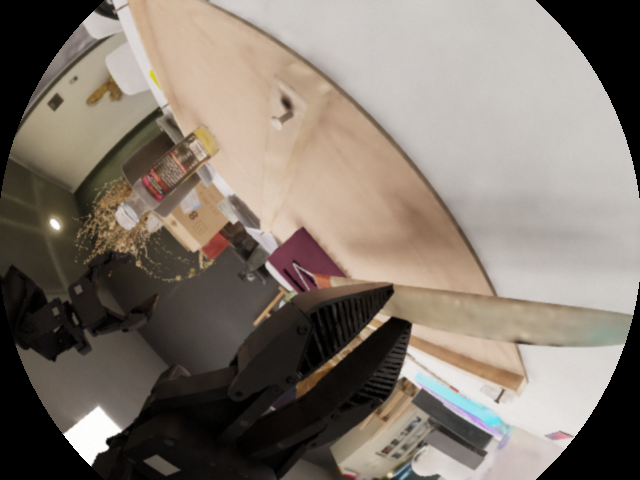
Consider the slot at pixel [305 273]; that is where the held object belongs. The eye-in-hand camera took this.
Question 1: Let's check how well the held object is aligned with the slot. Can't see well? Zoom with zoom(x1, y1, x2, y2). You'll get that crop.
zoom(250, 220, 350, 320)
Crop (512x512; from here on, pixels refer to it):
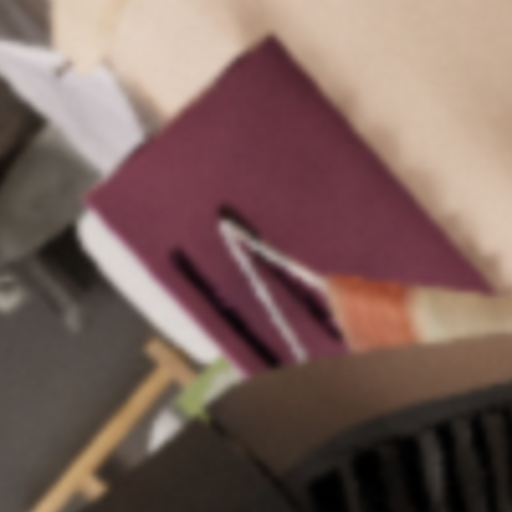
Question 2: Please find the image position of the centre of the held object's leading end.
(264, 297)
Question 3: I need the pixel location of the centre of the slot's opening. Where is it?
(283, 273)
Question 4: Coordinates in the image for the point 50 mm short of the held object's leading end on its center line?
(350, 319)
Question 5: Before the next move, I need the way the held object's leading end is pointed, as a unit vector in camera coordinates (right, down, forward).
[-0.41, 0.07, 0.91]
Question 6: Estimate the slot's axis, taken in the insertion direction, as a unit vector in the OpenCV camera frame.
[-0.29, 0.07, 0.96]
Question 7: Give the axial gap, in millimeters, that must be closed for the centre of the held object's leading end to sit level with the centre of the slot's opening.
Hard to tell when looking along the axis: roughly 0 to 10 mm. A side view would help.
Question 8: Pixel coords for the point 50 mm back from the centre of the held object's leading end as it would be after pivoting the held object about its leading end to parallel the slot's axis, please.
(319, 322)
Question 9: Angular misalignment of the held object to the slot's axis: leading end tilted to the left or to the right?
left
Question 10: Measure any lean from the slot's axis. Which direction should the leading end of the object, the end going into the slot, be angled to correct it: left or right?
right
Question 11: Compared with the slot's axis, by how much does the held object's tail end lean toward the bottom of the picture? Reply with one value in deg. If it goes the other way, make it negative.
0
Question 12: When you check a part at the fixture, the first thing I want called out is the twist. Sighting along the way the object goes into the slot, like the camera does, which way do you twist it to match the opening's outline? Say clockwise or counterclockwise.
counterclockwise
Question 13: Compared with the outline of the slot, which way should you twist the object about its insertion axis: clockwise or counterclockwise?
Twist it counterclockwise.
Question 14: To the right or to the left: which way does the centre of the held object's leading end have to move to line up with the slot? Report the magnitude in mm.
right, 5.4 mm
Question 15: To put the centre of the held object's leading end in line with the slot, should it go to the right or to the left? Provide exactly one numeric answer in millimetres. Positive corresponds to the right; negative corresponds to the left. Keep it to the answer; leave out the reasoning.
5.4
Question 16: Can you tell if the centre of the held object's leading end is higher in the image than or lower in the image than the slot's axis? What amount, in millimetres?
lower, 5.2 mm
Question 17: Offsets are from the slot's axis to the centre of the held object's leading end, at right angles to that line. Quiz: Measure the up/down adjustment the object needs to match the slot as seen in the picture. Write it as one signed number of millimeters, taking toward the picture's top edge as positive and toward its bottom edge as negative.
+5.2 mm
